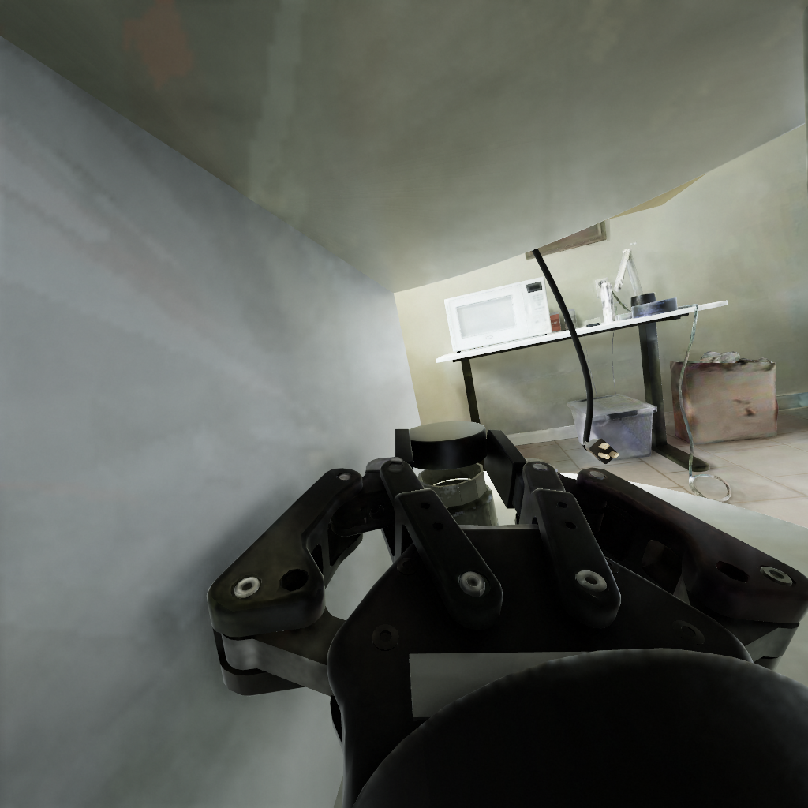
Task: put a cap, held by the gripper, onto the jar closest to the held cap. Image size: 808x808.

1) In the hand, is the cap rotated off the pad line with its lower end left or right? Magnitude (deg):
Right, 8°
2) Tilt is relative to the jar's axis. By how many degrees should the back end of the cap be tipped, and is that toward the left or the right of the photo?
4°, toward the left.
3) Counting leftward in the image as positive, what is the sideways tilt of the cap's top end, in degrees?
-4°
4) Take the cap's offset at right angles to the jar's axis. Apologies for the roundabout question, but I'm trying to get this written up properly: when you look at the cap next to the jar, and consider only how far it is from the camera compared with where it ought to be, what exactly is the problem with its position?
It's too close to the camera
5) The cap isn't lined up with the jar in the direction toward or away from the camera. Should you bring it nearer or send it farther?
Farther
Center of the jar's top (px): (449, 472)
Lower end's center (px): (445, 456)
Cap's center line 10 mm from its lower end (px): (443, 438)
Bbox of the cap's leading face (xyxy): [404, 444, 487, 470]
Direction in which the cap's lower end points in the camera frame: [0.13, 0.98, 0.14]
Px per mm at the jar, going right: 1.8
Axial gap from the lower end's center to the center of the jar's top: 13 mm
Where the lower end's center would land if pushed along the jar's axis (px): (449, 479)
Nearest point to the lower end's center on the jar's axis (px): (445, 450)
